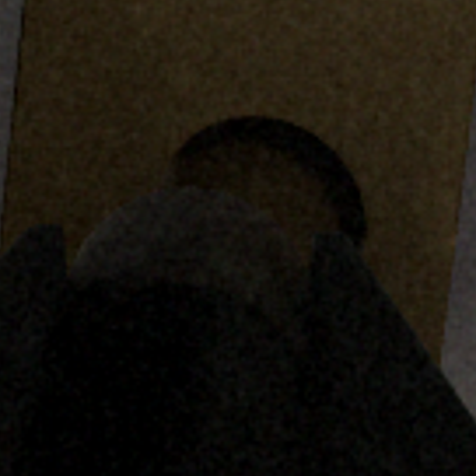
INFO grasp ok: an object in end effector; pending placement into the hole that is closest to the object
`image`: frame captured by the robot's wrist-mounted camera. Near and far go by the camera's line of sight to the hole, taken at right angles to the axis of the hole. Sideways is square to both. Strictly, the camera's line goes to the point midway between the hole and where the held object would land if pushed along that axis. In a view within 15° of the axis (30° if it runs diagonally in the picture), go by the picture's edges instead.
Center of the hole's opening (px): (258, 221)
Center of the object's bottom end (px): (189, 309)
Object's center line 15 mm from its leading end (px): (182, 385)
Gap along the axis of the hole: 32 mm
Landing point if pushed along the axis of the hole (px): (244, 197)
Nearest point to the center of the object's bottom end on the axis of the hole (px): (207, 341)

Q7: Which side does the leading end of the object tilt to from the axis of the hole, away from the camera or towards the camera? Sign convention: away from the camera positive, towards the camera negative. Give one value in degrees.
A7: 5

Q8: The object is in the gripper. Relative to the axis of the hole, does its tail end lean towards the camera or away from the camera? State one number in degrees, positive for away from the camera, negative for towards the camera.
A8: -5

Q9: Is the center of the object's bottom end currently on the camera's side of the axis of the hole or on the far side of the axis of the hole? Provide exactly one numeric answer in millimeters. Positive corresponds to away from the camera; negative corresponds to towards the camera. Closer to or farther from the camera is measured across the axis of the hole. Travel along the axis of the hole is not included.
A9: -2

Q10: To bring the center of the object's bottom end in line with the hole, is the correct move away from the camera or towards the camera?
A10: Away

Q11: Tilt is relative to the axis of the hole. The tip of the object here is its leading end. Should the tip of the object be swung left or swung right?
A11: It should be swung right.

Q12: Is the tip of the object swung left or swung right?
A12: It's swung left.
